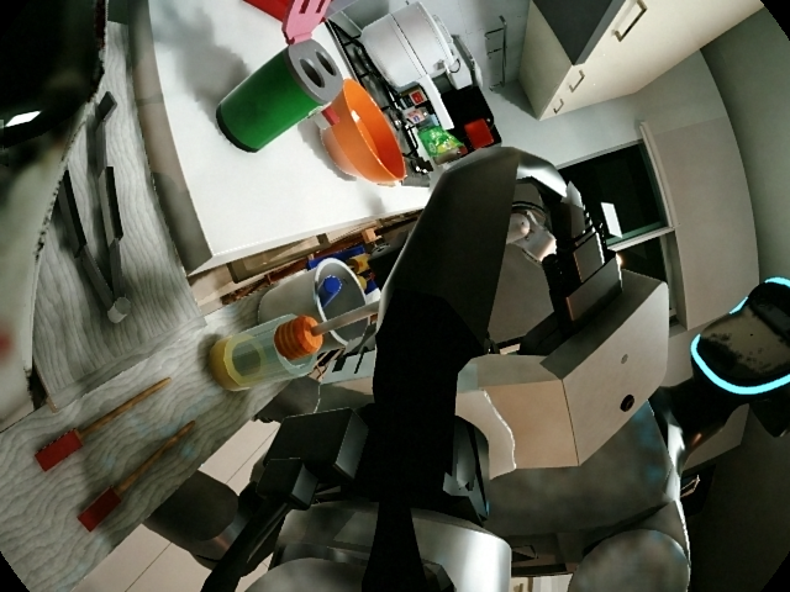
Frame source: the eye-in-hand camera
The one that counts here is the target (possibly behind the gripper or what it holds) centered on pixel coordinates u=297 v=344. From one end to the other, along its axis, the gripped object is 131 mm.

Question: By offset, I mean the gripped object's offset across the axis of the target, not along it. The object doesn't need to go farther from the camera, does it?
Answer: Yes, it does.
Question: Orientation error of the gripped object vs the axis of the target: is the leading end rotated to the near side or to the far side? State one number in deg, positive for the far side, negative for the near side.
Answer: -7
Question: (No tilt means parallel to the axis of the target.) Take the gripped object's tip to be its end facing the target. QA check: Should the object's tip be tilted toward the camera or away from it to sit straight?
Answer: The tip should be tilted 7° away from the camera.
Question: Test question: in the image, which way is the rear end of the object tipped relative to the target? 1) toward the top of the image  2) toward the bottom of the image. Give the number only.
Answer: 1
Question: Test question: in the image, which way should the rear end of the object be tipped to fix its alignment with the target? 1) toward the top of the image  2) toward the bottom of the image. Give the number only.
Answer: 2
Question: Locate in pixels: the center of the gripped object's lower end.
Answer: [284, 343]
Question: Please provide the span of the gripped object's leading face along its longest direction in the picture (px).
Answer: 33
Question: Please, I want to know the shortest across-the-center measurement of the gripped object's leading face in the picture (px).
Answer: 19
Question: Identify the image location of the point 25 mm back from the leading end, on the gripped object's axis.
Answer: [312, 332]
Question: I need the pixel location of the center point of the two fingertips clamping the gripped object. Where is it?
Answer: [436, 276]
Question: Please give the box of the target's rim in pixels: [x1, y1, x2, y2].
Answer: [280, 321, 312, 368]
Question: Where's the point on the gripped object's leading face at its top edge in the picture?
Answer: [278, 327]
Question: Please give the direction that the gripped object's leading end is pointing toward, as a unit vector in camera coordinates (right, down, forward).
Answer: [-0.89, 0.36, 0.28]
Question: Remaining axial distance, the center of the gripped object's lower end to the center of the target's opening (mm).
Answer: 1.6 mm
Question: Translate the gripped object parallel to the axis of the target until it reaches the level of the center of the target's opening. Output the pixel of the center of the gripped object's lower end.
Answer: [282, 343]
